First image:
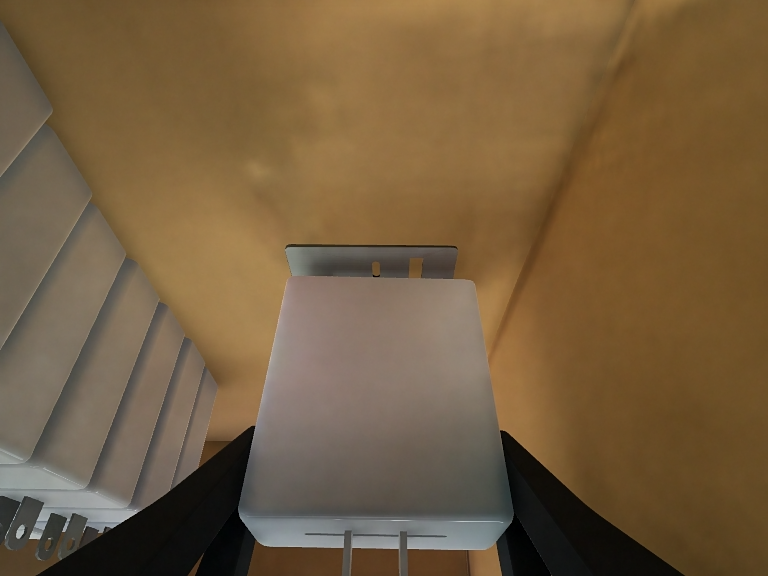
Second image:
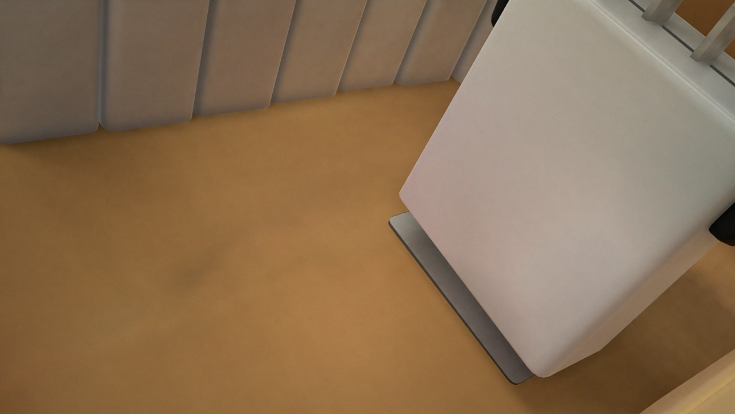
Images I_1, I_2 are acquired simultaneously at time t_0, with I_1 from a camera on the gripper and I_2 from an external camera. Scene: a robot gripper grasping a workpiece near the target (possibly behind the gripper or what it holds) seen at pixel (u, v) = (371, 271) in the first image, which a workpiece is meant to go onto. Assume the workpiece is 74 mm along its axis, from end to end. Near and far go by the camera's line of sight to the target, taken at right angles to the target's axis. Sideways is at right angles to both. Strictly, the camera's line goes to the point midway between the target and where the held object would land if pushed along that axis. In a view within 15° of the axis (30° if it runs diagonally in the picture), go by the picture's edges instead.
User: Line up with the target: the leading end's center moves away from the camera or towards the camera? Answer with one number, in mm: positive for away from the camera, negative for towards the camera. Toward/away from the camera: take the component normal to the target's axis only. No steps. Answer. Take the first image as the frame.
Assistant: -2.7

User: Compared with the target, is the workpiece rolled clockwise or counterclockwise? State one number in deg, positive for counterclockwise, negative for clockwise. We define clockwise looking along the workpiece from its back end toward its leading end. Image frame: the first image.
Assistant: -1.4

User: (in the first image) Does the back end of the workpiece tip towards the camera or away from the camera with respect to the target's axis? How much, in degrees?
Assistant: towards, 5.1 degrees
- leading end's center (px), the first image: [380, 306]
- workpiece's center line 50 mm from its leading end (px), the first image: [376, 476]
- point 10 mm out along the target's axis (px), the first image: [371, 298]
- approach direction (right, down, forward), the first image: [0.01, -0.80, 0.60]
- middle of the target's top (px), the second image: [479, 281]
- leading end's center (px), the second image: [497, 266]
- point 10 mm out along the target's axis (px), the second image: [496, 256]
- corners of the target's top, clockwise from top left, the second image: [385, 217], [451, 197], [578, 349], [513, 387]
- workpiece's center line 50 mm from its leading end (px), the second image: [633, 94]
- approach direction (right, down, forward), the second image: [-0.30, 0.66, 0.69]
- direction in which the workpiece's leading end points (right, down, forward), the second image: [-0.37, 0.68, 0.64]
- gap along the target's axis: 11.0 mm
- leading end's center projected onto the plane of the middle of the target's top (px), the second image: [478, 293]
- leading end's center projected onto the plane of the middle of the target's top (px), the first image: [381, 277]

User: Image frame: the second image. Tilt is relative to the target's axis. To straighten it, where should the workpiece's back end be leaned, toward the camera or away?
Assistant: It should be leaned toward the camera.
